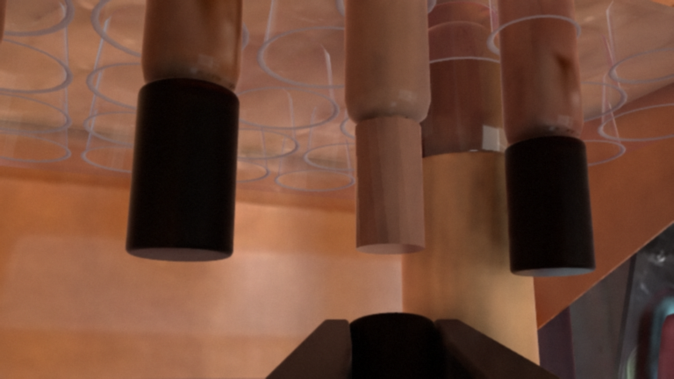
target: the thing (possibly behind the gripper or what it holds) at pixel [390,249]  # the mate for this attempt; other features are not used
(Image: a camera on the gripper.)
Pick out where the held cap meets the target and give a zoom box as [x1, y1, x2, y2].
[310, 159, 530, 379]
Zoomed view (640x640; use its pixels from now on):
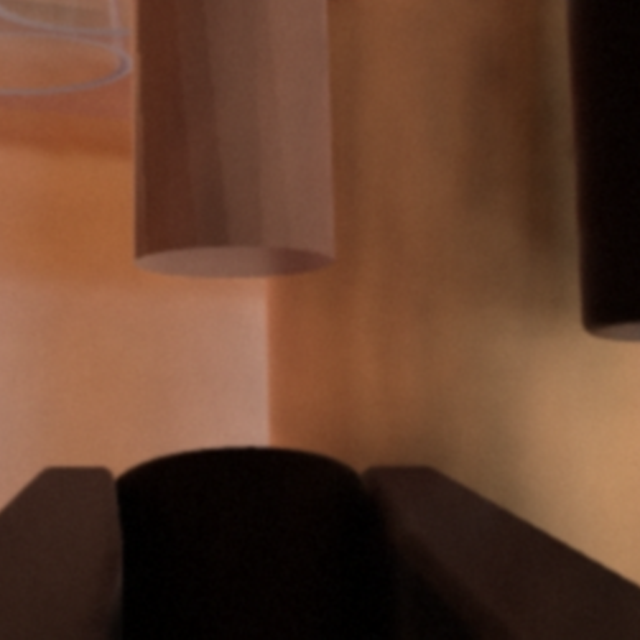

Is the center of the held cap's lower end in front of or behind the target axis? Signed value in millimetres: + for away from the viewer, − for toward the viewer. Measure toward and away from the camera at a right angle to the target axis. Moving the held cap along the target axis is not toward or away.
9

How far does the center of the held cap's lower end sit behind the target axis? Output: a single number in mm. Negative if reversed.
9

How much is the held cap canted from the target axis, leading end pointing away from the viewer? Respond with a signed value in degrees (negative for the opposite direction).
14

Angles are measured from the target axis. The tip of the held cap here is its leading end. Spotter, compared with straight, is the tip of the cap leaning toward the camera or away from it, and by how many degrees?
Away from the camera, 14°
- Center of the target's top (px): (233, 263)
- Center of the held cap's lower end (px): (235, 480)
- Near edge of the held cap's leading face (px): (234, 442)
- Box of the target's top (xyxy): [132, 246, 333, 278]
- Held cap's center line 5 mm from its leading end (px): (240, 567)
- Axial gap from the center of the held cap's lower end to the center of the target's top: 11 mm
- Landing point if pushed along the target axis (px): (232, 287)
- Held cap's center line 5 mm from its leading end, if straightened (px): (237, 569)
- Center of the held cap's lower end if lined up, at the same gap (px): (237, 473)
